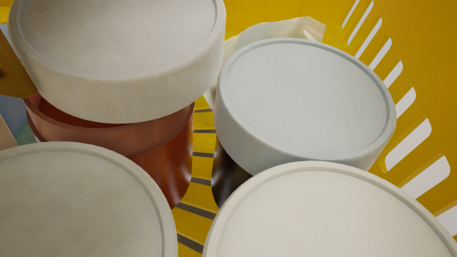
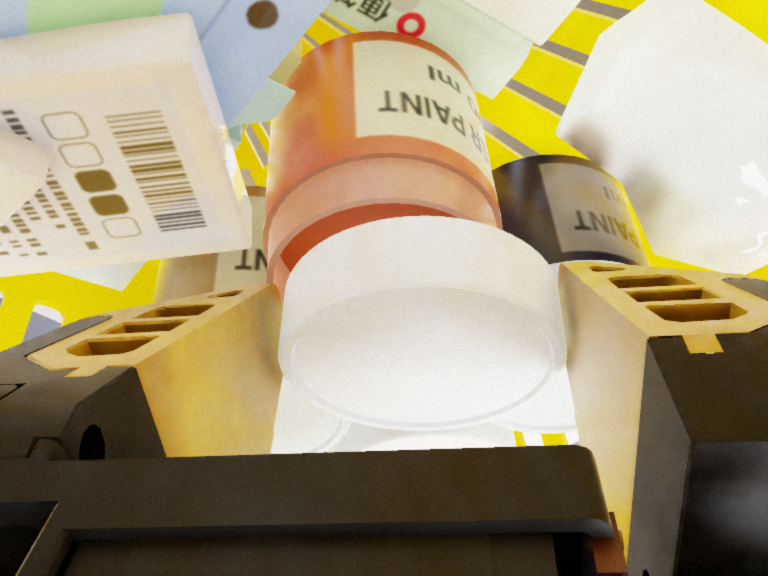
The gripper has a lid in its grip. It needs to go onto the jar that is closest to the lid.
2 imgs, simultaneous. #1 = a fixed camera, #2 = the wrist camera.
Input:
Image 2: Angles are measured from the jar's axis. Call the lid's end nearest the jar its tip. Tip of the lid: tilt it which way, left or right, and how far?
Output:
4° to the left

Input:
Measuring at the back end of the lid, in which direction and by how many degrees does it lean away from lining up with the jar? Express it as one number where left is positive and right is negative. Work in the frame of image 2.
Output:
+4°

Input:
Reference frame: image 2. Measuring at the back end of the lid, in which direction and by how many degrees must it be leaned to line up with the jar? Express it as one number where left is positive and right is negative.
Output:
-4°

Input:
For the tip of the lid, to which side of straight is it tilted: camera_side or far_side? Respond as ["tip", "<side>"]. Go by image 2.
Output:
["tip", "camera_side"]

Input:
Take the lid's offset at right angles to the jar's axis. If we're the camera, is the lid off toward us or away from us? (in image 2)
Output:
away from us

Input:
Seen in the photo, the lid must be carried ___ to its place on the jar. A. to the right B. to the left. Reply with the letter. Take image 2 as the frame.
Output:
B
